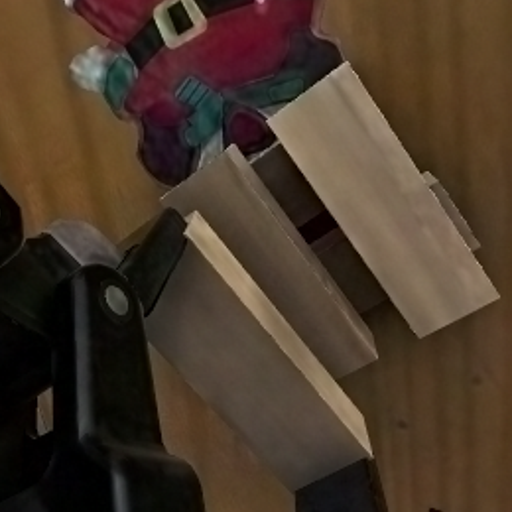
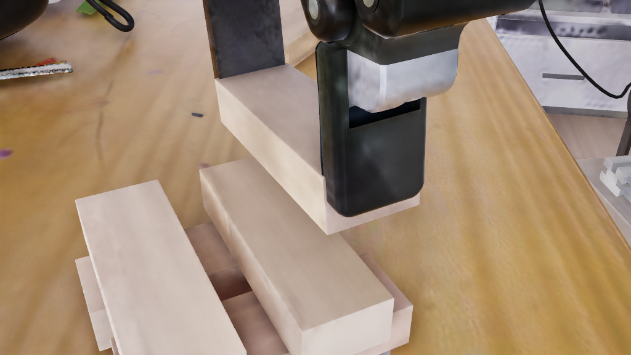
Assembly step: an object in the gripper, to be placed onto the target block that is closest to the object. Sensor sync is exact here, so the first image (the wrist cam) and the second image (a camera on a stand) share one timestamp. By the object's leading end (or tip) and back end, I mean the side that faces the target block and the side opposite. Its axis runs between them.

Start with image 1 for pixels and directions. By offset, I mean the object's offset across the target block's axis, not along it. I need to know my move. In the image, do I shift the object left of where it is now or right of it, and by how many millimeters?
Right of it, 2 mm
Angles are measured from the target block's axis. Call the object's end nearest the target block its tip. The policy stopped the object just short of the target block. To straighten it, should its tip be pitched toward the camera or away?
Its tip should be pitched away from the camera.
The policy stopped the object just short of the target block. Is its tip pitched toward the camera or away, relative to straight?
Its tip is pitched toward the camera.
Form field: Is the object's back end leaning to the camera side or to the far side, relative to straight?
The back end leans 3° to the far side.
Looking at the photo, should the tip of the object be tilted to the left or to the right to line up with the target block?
To the right.
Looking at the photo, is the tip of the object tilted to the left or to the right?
To the left.
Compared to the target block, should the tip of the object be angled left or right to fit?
Right.
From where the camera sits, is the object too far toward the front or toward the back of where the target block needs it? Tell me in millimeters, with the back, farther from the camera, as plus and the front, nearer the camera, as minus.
+12 mm
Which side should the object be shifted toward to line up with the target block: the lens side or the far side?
the lens side
